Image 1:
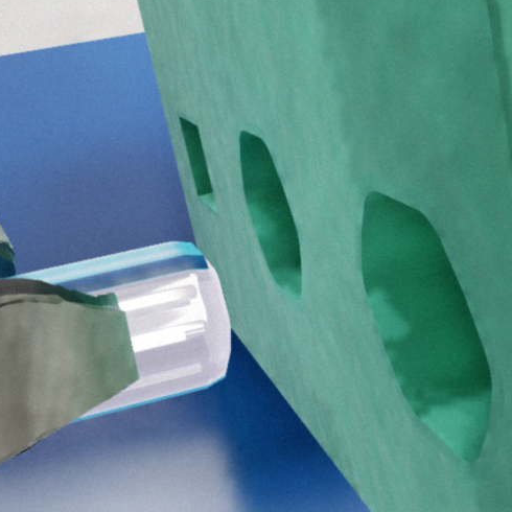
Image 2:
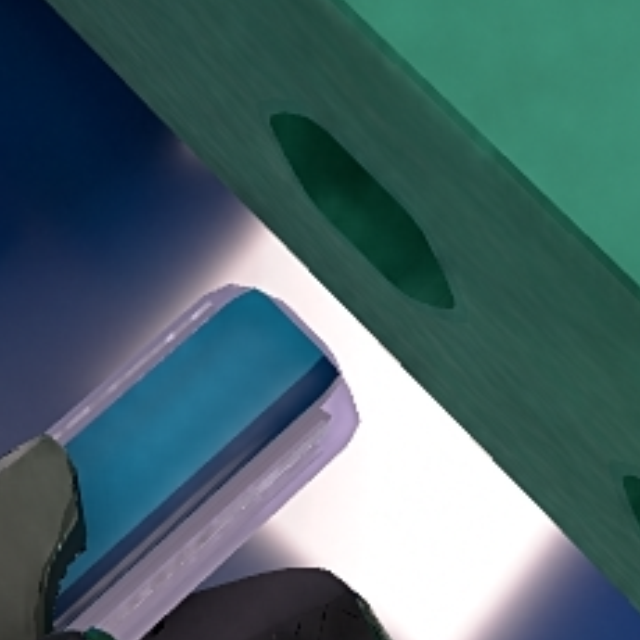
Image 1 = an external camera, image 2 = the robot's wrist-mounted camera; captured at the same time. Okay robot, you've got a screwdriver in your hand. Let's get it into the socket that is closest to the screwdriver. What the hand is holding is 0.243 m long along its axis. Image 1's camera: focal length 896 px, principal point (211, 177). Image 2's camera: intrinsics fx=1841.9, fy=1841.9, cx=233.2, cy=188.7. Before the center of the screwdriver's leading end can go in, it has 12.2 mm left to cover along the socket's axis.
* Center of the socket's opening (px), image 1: (269, 214)
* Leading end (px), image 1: (219, 306)
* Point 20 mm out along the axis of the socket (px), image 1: (150, 249)
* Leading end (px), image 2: (306, 342)
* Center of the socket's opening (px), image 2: (360, 211)
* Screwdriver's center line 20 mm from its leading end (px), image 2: (172, 462)
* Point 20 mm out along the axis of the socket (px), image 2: (221, 334)
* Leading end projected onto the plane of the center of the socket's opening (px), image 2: (386, 270)
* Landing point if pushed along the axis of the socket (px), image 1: (291, 284)

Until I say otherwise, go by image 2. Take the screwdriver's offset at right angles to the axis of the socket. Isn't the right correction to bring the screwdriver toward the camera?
Yes

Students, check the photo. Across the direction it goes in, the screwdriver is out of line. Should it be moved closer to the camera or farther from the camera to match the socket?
Closer

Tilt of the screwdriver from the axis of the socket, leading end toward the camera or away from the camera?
Away

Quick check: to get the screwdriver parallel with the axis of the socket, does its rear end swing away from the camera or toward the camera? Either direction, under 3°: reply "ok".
Away
